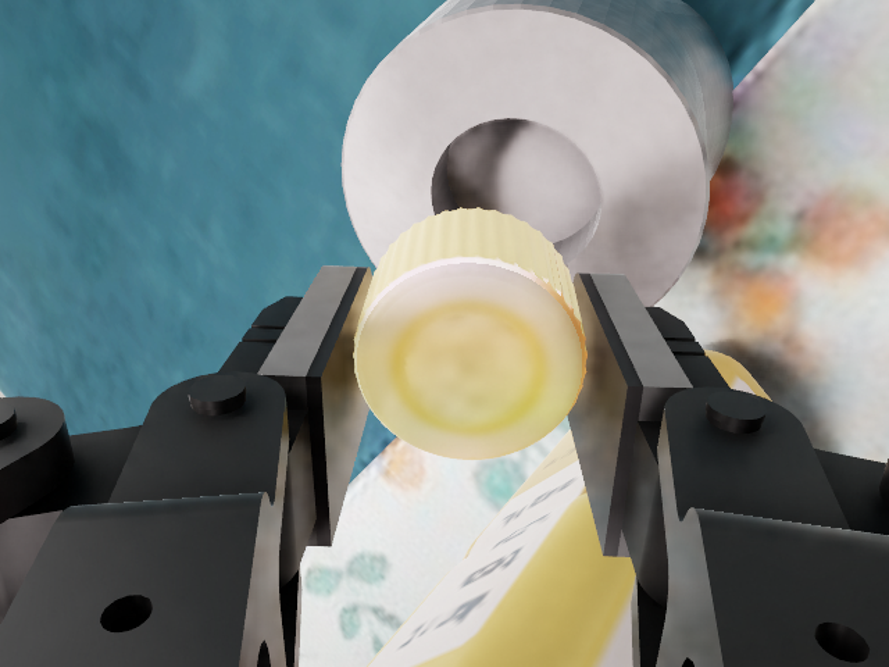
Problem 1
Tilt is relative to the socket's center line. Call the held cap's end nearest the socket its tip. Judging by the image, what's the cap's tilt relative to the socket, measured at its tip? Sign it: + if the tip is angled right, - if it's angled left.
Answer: -8°
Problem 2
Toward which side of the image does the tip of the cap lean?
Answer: Left
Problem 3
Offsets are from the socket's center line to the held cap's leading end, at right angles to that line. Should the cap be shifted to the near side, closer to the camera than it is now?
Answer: Yes
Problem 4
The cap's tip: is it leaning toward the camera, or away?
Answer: away
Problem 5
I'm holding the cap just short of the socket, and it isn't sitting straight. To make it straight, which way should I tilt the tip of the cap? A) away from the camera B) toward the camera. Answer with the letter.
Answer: B
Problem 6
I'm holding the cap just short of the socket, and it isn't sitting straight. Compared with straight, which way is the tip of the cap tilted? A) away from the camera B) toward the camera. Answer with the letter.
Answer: A
